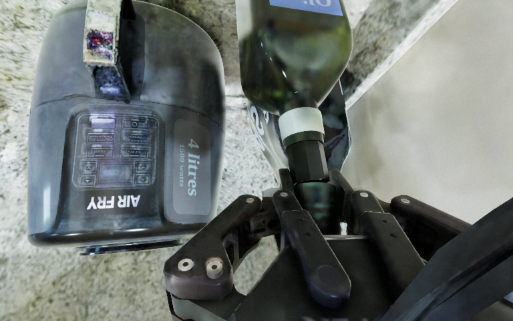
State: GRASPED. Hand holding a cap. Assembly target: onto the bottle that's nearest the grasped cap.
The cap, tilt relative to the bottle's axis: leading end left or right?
right
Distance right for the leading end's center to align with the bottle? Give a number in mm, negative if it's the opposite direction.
0
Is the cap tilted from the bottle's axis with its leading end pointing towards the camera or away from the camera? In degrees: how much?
away, 6°
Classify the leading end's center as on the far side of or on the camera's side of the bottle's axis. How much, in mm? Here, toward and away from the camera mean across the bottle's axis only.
Hard to tell from this view: probably between 13 mm to the camera's side and 2 mm to the far side. A closer look or another angle would help.
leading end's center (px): (311,189)
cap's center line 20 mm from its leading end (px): (314,219)
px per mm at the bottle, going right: 1.5
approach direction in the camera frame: [-0.08, -0.94, 0.32]
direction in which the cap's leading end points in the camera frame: [0.01, -0.92, 0.40]
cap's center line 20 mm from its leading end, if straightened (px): (316,219)
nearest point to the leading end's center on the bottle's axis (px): (311,189)
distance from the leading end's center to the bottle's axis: 1 mm
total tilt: 7°
